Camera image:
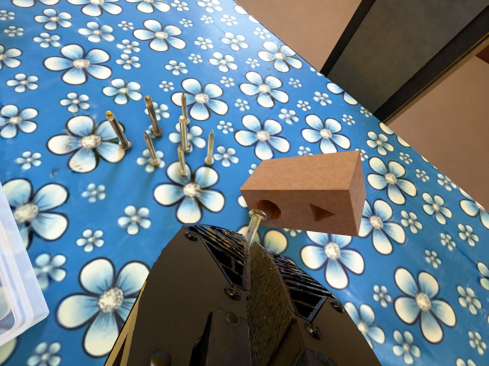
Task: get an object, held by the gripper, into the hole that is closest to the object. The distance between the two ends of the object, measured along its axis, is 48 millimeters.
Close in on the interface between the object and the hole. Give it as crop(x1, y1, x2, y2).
crop(210, 160, 310, 260)
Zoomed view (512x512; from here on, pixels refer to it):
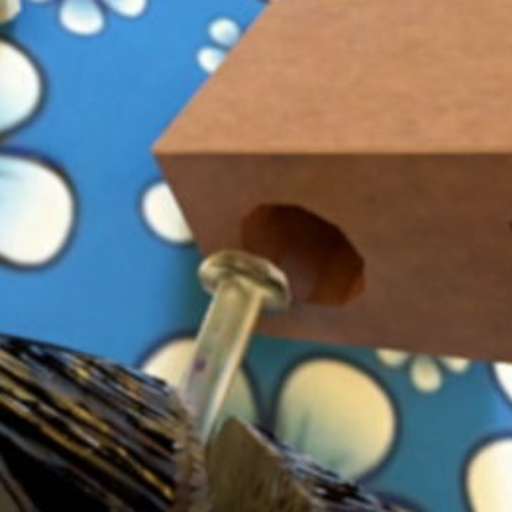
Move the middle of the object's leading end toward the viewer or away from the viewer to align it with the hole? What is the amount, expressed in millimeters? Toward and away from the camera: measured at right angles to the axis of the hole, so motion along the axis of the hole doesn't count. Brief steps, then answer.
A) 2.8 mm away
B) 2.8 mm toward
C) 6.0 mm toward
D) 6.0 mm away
Leading end at (251, 267), hole at (301, 255)
Gap along the axis ≈ 0.9 mm
Pushed straight in, it lands at (254, 262)
Its miss has a component of 30.3 px away from the viewer
Scale that way ≈ 5.02 px/mm
Offset = 30.3 / 5.02 = 6.0 mm
=> C
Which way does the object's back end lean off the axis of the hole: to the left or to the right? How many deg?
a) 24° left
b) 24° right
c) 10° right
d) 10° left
c
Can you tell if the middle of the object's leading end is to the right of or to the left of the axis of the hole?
Left
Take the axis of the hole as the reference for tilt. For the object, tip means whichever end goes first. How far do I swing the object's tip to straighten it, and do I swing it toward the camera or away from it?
9°, away from the camera
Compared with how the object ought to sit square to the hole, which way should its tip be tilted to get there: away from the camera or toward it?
Away from the camera
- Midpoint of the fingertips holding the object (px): (181, 440)
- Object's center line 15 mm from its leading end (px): (209, 375)
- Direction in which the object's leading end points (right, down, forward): [0.36, -0.76, 0.53]
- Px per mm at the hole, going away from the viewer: 5.2
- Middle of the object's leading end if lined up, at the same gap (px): (298, 261)
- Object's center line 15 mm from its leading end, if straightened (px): (193, 356)
